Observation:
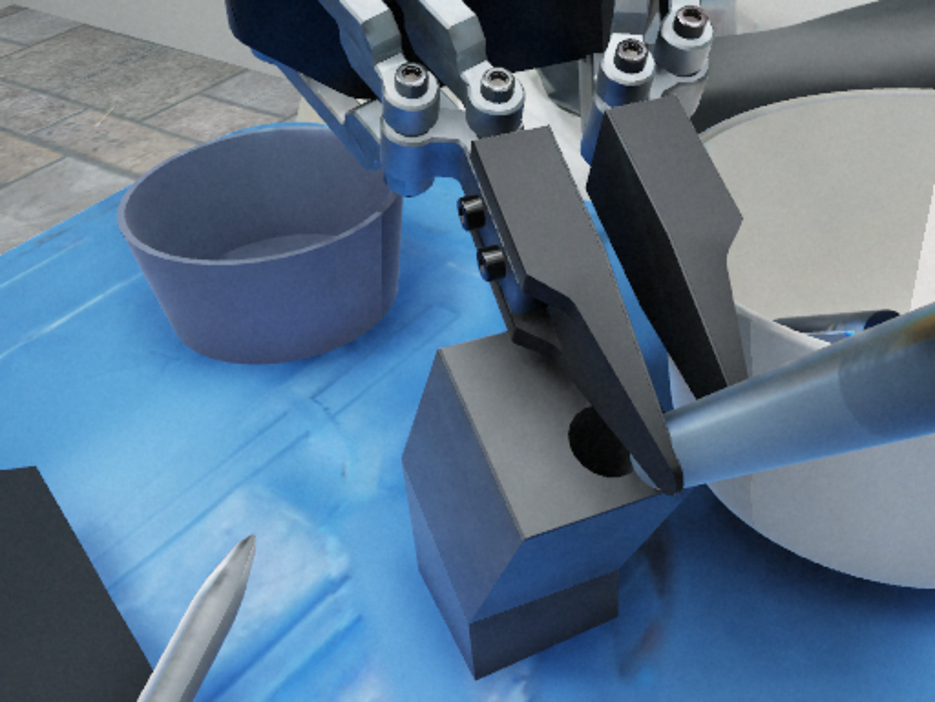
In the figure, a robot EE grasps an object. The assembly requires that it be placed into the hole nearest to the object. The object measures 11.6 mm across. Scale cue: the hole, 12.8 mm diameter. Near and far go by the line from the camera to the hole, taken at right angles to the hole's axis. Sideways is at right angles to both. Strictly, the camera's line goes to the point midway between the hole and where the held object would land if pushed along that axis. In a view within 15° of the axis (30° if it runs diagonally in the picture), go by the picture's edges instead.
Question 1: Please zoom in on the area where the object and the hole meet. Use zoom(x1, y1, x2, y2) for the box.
zoom(510, 180, 890, 560)
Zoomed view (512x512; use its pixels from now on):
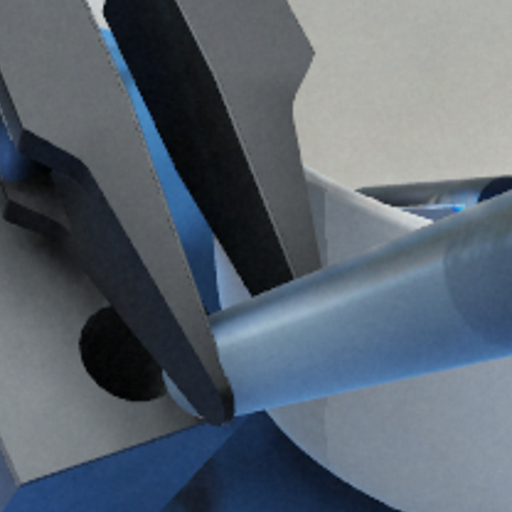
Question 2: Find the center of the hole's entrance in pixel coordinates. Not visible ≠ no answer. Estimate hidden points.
[131, 352]
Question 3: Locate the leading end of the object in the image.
[210, 369]
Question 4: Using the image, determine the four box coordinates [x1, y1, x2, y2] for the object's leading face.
[162, 320, 257, 419]
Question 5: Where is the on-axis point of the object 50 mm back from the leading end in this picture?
[412, 306]
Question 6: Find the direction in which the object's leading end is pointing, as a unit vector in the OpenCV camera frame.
[-0.15, 0.20, 0.97]
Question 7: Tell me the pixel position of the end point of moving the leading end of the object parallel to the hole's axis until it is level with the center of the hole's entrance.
[199, 382]
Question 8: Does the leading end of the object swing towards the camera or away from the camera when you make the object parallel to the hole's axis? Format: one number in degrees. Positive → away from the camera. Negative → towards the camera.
-17
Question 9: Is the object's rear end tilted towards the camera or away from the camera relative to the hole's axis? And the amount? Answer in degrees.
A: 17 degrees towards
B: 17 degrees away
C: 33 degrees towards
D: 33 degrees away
A
